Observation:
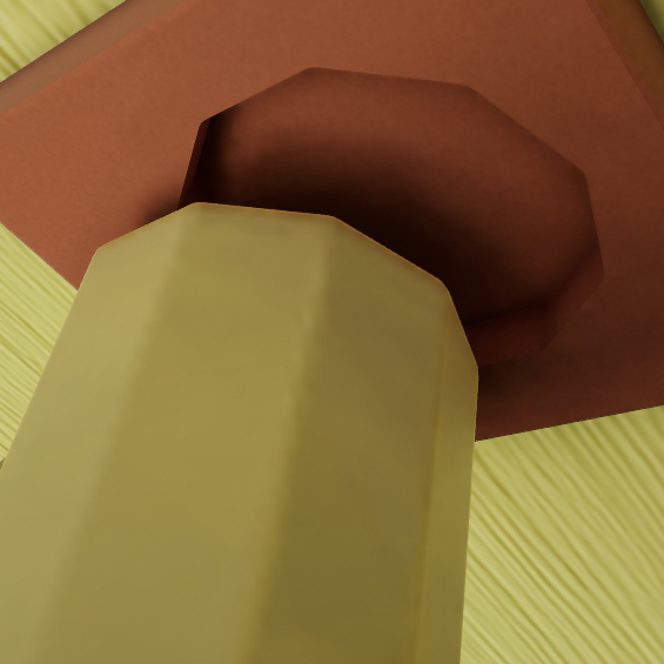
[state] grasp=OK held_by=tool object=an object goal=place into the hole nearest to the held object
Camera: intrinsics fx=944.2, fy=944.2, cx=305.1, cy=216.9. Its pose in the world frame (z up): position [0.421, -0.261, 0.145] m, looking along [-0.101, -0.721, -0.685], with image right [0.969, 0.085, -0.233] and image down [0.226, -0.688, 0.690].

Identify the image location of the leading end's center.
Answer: [278, 332]
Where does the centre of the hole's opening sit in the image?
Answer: [381, 244]
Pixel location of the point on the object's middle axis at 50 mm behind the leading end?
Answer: [220, 570]
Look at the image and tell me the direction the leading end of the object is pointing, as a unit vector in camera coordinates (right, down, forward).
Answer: [0.18, -0.72, 0.67]
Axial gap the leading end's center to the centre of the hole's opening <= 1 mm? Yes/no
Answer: no
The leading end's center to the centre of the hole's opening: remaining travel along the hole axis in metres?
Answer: 0.0087 m
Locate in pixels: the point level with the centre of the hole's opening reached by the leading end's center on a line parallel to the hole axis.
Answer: [288, 300]
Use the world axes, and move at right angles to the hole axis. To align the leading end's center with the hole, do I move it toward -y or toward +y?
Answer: +y
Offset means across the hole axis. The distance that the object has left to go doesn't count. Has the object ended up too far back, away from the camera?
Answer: Yes
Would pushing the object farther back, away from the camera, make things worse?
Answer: Yes
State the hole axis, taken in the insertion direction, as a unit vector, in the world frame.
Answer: [0.00, 0.00, -1.00]
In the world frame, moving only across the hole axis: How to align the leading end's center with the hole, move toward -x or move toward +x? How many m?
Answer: +x, 0.0166 m
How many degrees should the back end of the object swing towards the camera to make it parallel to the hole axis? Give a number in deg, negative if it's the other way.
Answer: +1
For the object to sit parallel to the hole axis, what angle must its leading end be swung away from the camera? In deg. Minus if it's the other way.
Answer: +1
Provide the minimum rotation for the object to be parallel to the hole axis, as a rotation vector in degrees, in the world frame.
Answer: [-2, -3, 0]
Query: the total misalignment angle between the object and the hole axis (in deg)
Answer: 4°
